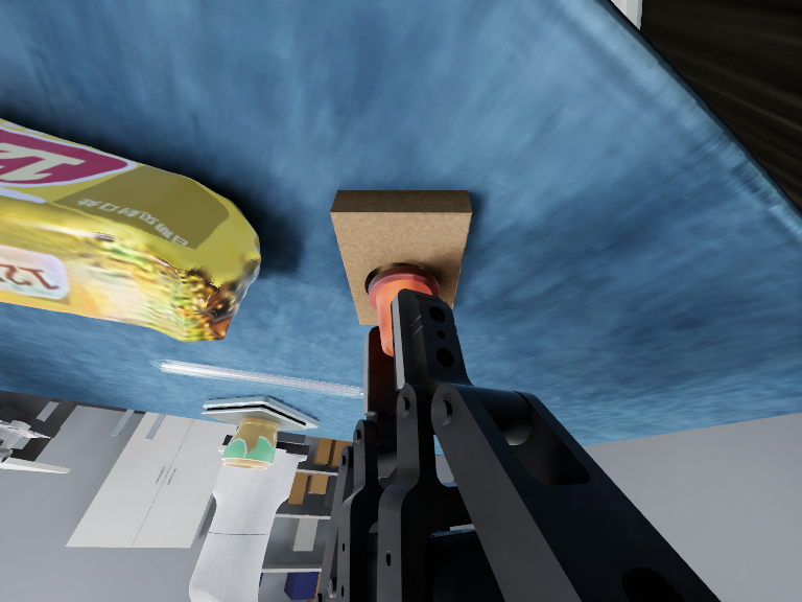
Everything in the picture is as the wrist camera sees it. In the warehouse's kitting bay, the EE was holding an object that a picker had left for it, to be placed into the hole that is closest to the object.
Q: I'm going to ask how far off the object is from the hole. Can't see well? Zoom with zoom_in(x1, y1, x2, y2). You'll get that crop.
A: zoom_in(340, 210, 490, 360)
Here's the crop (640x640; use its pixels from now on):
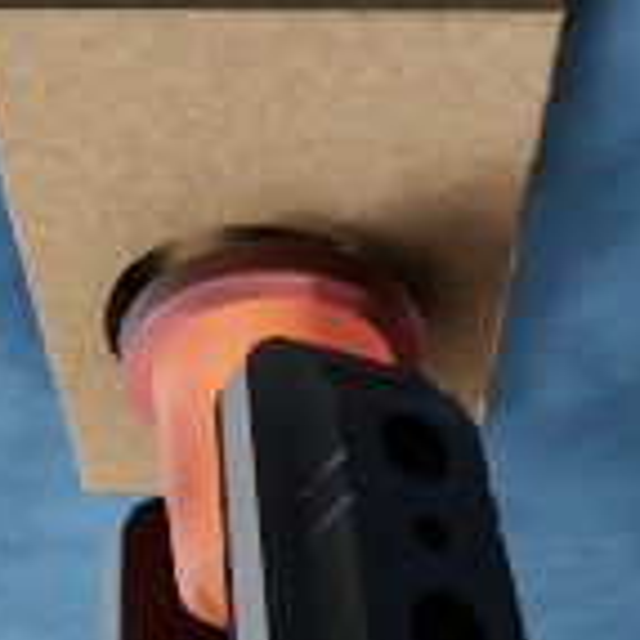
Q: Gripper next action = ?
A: Tilt the object's tail end 5 degrees left, pivoting on its leading end. Shift the object 1.4 mm left and 3.4 mm away from the camera. Then slide it straight in.
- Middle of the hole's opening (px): [258, 337]
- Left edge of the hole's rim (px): [104, 328]
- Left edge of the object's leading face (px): [120, 344]
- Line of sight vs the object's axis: 51 degrees
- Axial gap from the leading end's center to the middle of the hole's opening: 3.6 mm
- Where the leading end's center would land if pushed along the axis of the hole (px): [271, 318]
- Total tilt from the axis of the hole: 5 degrees
